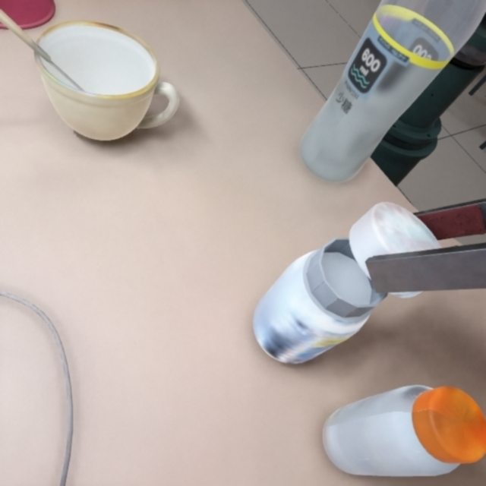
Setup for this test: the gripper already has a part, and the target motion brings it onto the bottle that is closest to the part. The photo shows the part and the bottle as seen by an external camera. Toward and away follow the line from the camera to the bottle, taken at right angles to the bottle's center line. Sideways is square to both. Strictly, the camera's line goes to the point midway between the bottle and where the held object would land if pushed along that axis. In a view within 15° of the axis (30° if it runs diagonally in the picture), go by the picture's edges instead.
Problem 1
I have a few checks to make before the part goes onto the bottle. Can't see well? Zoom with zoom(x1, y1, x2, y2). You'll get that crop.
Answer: zoom(270, 180, 440, 350)
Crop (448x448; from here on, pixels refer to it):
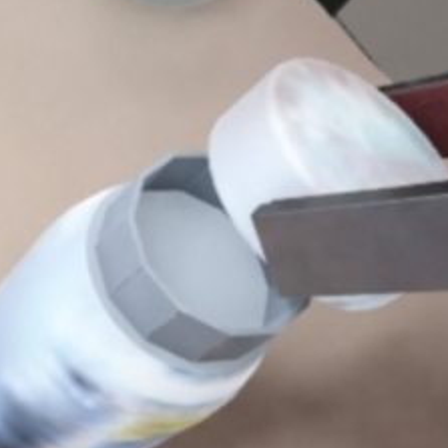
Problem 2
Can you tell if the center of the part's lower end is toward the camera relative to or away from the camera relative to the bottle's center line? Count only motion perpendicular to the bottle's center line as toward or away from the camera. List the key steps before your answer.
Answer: Leading end at [302, 206], bottle at [223, 239]
Gap along the axis ≈ 10.1 mm
Pushed straight on, it lands at [275, 227]
Its miss has a component of 46.4 px away from the camera
Scale that way ≈ 3.32 px/mm
Offset = 46.4 / 3.32 = 14.0 mm
Answer: away
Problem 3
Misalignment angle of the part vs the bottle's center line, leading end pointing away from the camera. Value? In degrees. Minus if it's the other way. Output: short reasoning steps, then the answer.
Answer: Leading end at [302, 206]
10 mm back along its center line: [336, 180]
If it were straight, that would be at [330, 183]
The difference has a component of 7.0 px away from the camera
At about 3.28 px/mm, that's 7.0 / 3.28 = 2.1 mm
Its tail end leans asin(2.1 / 10) = 12° that way, so its leading end points toward the camera
Answer: -12
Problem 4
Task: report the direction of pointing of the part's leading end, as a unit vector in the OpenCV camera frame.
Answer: [-0.46, 0.56, 0.69]
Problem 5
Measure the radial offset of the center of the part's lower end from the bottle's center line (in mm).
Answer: 14.8
